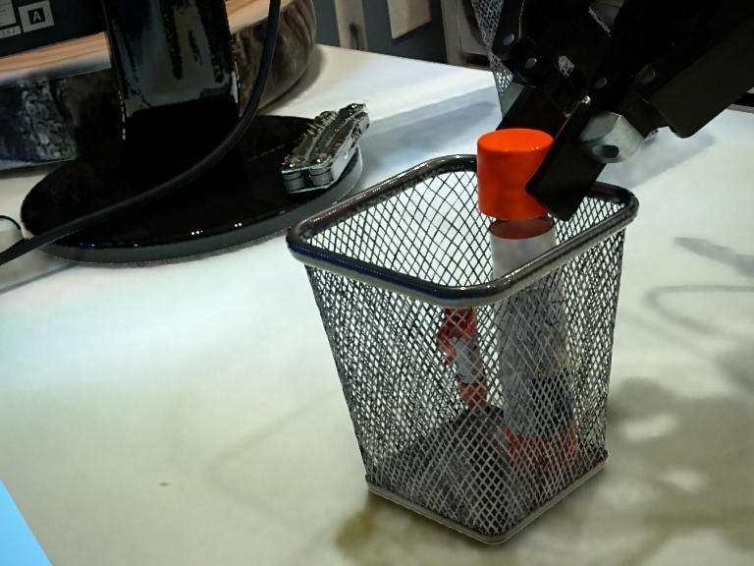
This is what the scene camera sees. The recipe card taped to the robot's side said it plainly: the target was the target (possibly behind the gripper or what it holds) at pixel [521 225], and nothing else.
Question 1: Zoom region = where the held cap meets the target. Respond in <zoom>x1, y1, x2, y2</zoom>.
<zoom>450, 100, 600, 250</zoom>
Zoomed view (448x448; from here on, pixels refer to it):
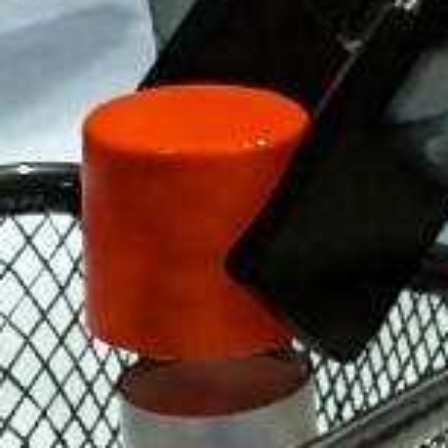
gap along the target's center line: 0.007 m
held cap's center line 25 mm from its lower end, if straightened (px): (180, 122)
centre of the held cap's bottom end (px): (197, 319)

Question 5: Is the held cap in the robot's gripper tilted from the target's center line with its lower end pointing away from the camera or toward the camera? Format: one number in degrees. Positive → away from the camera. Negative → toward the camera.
-2

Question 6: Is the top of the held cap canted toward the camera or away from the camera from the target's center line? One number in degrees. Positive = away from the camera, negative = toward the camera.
2
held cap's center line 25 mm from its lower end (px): (194, 118)
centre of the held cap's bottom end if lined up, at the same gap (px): (209, 321)
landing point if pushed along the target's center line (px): (202, 374)
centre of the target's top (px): (214, 375)

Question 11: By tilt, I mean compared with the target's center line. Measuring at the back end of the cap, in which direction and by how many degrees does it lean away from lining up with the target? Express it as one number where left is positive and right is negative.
-4°

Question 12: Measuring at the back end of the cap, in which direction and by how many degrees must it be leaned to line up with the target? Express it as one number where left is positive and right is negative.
+4°

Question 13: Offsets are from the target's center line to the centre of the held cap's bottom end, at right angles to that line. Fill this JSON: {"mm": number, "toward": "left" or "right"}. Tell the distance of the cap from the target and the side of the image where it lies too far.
{"mm": 1, "toward": "left"}
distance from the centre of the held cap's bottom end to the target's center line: 0.002 m
